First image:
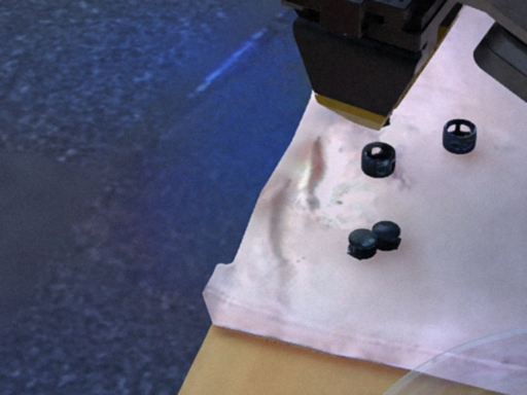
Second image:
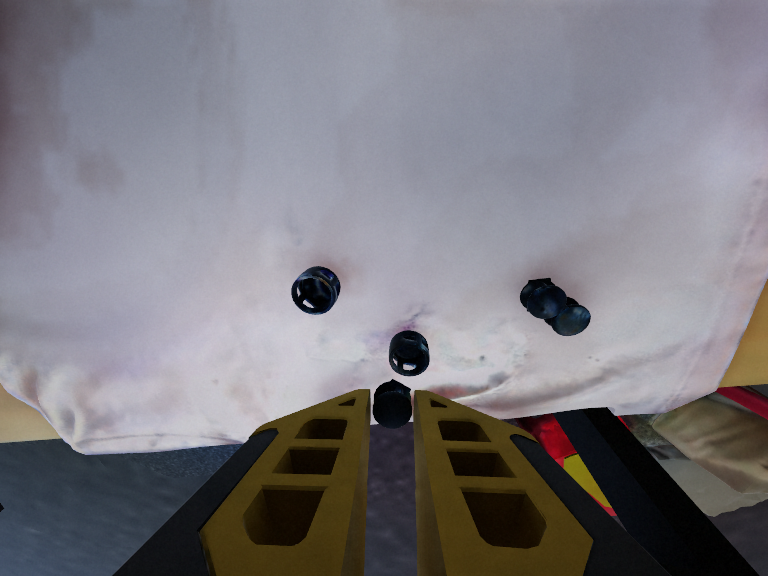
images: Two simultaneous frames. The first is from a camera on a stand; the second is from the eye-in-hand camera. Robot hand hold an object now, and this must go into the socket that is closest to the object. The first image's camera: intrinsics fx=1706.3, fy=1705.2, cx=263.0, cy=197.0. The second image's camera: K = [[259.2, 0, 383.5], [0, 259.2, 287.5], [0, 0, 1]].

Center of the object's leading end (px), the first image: (376, 118)
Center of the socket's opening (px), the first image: (378, 151)
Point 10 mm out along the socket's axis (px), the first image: (380, 134)
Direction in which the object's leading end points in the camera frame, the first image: [-0.19, 0.67, 0.71]
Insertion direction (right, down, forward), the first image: [-0.01, 0.78, 0.63]
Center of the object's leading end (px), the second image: (392, 397)
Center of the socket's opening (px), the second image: (409, 361)
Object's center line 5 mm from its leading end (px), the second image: (392, 406)
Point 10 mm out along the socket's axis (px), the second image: (409, 379)
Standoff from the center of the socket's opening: 14.0 mm
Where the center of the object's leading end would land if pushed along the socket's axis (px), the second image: (393, 370)
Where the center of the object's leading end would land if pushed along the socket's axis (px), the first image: (374, 141)
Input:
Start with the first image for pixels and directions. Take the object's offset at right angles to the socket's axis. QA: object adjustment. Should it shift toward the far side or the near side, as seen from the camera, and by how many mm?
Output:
Near side, 7.5 mm
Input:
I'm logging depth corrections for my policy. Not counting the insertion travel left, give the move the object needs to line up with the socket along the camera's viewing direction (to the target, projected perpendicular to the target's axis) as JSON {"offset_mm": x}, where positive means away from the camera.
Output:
{"offset_mm": -7.5}
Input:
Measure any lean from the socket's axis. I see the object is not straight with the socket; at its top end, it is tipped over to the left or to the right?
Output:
It is tipped to the right.
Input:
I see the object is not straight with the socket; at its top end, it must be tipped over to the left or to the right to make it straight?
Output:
It must be tipped to the left.
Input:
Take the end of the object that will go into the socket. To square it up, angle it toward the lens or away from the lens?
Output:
Toward the lens
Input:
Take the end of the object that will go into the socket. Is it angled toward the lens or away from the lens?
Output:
Away from the lens
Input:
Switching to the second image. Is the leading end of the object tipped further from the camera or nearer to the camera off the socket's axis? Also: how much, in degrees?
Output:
12.8 degrees further
